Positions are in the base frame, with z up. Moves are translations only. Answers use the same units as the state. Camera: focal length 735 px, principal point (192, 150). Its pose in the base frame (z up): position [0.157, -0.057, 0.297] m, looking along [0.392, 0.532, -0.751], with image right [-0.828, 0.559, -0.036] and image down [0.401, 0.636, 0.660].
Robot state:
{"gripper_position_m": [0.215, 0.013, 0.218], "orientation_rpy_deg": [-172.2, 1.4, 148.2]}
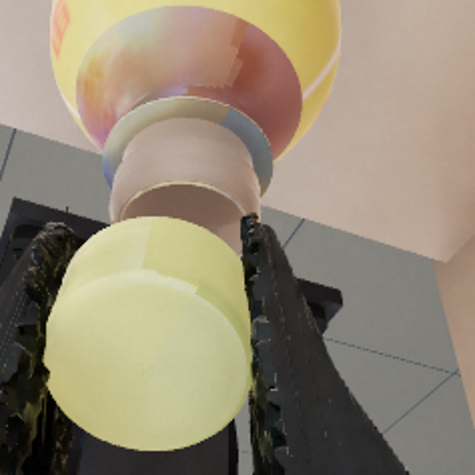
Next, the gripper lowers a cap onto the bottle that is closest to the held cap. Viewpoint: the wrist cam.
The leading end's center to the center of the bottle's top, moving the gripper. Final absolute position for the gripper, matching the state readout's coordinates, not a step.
[0.213, 0.016, 0.201]
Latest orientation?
[-172.2, 1.4, 148.2]
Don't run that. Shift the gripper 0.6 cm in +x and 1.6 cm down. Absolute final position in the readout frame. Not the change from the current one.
[0.221, 0.013, 0.202]
